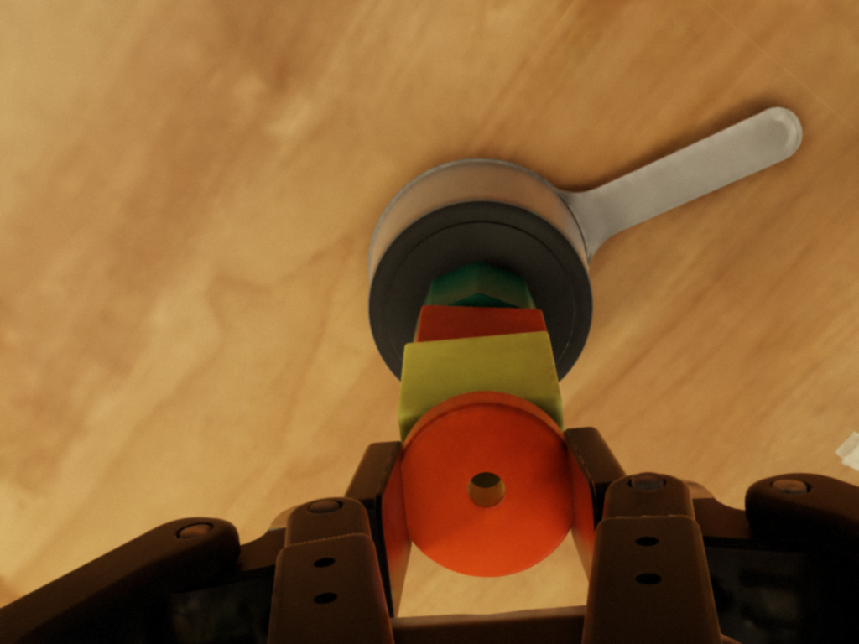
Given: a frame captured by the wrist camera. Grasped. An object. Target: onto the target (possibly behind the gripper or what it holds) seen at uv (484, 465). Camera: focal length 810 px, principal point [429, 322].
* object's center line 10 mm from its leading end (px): [486, 493]
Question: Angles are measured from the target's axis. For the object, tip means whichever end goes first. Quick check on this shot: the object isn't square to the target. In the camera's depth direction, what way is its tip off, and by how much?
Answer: Away from the camera, 8°
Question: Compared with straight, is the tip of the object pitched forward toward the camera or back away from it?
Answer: The tip is pitched back away from the camera.
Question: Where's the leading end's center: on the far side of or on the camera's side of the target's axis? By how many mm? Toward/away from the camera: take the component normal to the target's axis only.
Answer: far side, 0.3 mm
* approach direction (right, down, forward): [0.04, -0.32, 0.95]
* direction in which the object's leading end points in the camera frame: [0.05, -0.19, 0.98]
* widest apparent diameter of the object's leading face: 176 px
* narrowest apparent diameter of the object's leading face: 165 px
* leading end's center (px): [485, 473]
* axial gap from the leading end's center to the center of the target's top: 3.0 mm
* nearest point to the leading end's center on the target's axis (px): [484, 472]
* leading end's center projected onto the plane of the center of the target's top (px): [485, 466]
